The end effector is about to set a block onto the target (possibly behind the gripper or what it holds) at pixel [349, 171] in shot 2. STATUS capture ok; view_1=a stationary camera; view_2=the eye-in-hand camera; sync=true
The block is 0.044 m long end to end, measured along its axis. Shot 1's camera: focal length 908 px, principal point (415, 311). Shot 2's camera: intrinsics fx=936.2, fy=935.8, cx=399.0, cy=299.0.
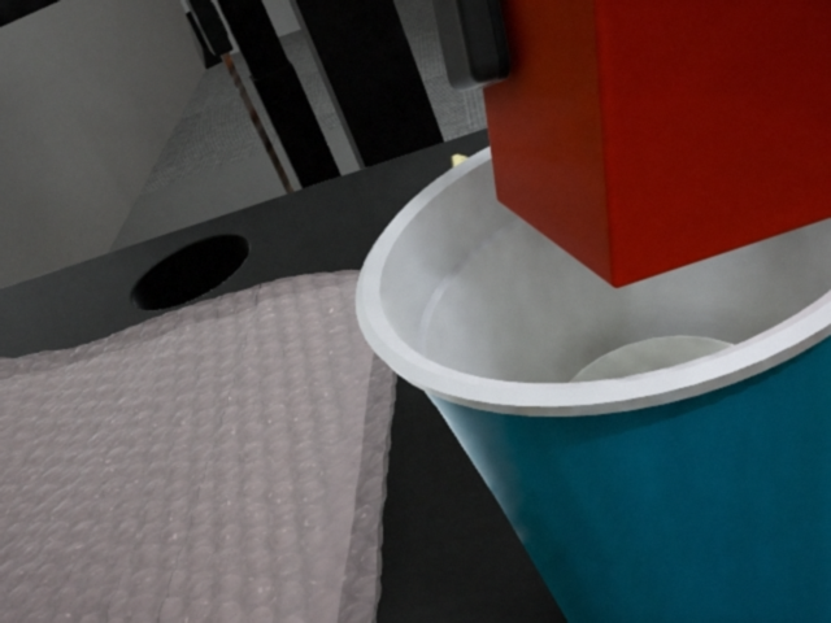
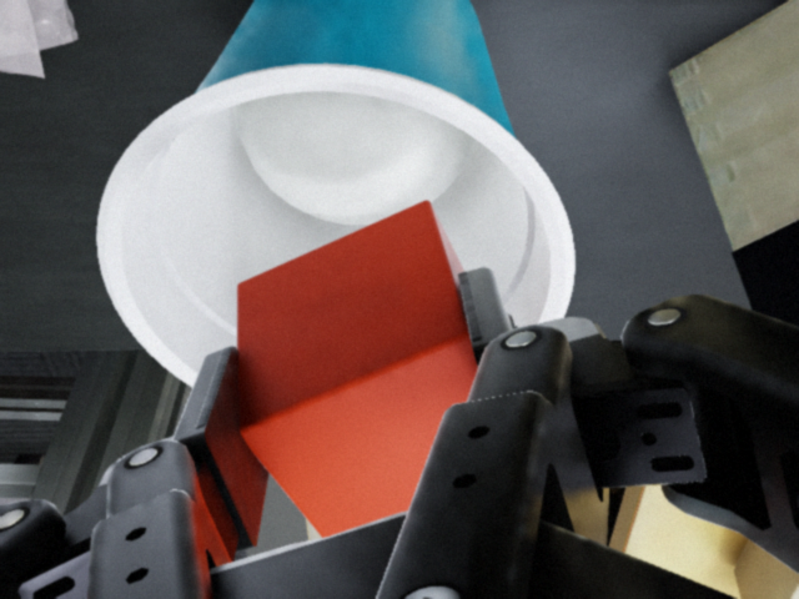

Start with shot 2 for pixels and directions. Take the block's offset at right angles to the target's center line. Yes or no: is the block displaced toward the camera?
No
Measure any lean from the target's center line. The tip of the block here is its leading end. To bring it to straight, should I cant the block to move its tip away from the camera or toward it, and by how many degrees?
Tip toward the camera, 6°
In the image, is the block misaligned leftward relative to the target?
No
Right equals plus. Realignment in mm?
-9 mm
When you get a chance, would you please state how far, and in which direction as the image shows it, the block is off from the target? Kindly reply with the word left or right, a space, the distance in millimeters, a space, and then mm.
right 9 mm
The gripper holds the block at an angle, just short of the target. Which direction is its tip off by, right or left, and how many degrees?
Left, 9 degrees
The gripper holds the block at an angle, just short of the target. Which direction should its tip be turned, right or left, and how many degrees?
Right, 9 degrees
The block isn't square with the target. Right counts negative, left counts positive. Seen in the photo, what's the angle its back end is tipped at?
-9°
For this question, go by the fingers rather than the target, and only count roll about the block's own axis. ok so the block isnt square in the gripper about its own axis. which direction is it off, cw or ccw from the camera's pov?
ccw
